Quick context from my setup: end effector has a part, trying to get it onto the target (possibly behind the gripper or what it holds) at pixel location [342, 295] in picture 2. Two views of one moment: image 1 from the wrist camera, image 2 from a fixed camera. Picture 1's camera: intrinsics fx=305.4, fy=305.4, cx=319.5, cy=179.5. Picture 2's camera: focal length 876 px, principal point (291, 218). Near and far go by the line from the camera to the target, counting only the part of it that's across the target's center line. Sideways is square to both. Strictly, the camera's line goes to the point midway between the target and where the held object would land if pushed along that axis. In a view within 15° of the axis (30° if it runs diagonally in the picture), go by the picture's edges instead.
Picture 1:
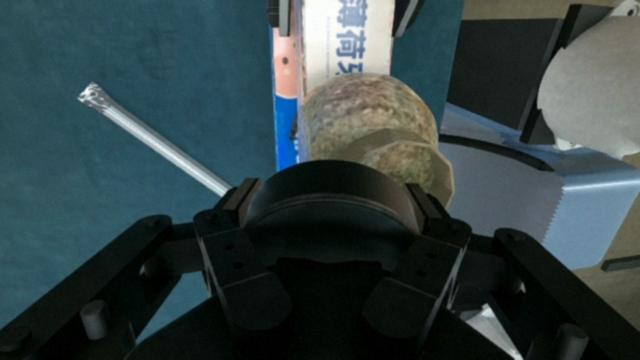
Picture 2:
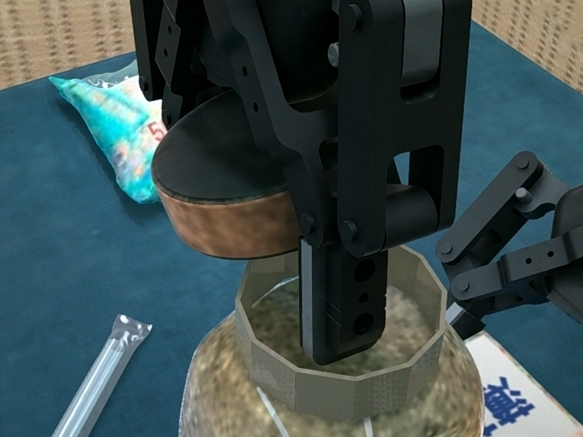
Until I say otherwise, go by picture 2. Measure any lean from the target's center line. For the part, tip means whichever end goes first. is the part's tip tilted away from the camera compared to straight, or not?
no
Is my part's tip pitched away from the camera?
No.
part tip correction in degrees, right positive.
-17
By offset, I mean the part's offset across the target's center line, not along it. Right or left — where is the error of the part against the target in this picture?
Left
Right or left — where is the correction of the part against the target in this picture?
Right
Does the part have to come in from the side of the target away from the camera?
Yes
